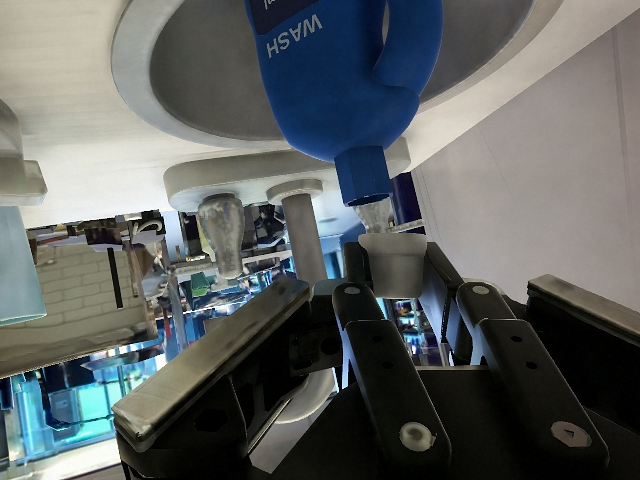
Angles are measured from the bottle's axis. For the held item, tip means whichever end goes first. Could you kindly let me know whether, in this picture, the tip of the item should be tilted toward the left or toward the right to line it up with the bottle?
The tip should be tilted toward the left.

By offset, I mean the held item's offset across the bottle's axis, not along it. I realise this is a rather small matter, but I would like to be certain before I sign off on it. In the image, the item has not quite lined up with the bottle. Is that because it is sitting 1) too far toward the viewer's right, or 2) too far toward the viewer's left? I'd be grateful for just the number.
1
